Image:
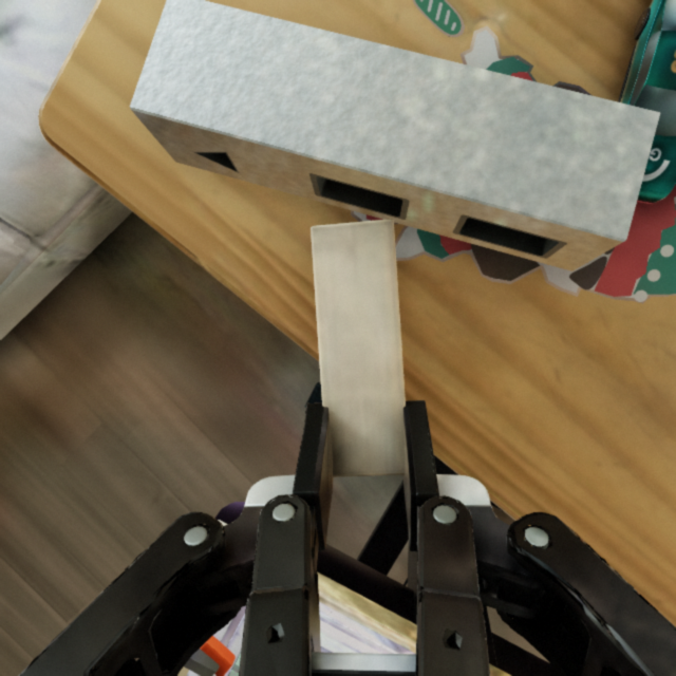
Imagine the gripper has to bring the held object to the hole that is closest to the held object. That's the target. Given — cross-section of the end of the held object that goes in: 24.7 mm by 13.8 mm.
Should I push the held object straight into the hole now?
Not yet. Swing the held object's tail end 21° left and 4° to the near side, pivoting on its leading end. Roll it 2° clockwise, as seen from its tail end. Shift the held object 0.08 cm left. Then slide it straight in.
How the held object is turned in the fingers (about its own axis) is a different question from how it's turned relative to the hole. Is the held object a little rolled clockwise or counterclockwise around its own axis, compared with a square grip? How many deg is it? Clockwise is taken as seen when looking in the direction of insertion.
counterclockwise, 2°
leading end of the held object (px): (353, 226)
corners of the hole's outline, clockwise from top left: (315, 175), (402, 199), (399, 217), (320, 195)
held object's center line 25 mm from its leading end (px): (358, 307)
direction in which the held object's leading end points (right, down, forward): [-0.07, -1.00, -0.01]
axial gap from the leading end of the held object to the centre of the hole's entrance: 0.93 cm
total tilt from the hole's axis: 21°
